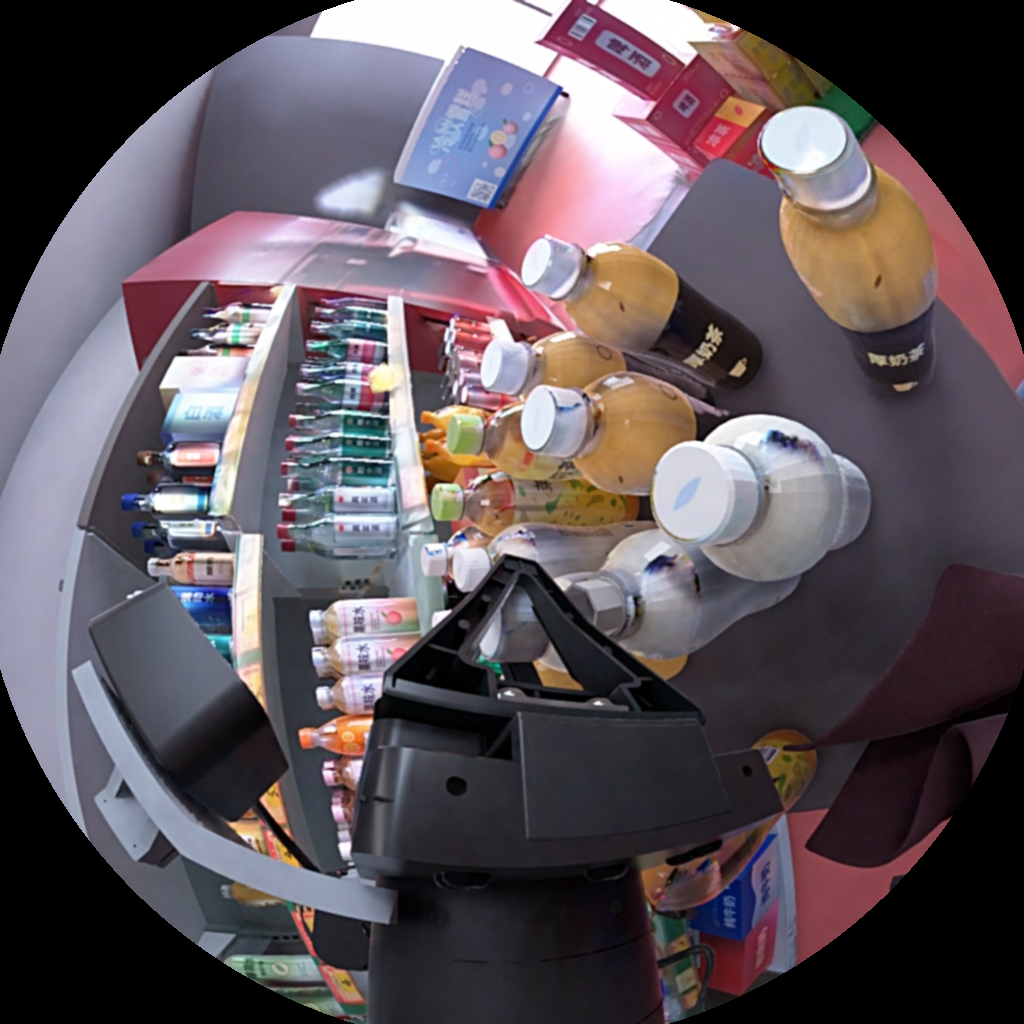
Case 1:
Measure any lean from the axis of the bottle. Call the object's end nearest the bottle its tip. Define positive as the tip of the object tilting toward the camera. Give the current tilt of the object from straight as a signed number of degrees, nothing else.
6
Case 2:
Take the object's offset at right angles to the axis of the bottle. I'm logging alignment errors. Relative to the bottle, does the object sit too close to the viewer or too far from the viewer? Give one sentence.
It sits too close to the viewer.
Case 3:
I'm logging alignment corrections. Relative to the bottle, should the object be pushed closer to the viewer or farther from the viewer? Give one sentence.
It should be pushed farther from the viewer.
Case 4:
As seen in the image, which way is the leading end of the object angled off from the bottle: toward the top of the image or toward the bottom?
bottom
